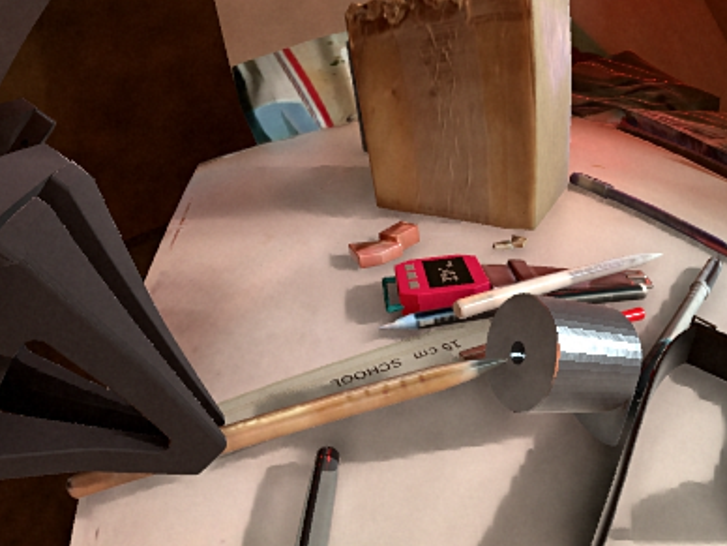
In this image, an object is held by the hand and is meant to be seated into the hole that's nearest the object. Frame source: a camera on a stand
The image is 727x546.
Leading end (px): (506, 359)
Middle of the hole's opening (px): (517, 352)
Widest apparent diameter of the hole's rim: 24 px
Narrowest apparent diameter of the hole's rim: 14 px
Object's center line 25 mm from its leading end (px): (428, 380)
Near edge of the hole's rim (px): (525, 353)
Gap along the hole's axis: 2.8 mm
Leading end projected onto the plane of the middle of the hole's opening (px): (513, 360)
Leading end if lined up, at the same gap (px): (510, 352)
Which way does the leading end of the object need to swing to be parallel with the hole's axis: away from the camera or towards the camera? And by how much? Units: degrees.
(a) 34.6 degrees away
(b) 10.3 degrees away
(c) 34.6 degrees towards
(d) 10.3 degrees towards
b
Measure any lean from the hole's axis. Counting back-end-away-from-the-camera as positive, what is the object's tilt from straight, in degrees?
10.3 degrees
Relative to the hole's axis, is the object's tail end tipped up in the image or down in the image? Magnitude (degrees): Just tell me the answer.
15.6 degrees down
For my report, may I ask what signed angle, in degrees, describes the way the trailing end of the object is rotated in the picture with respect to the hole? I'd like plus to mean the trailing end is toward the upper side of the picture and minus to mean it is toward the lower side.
-15.6°
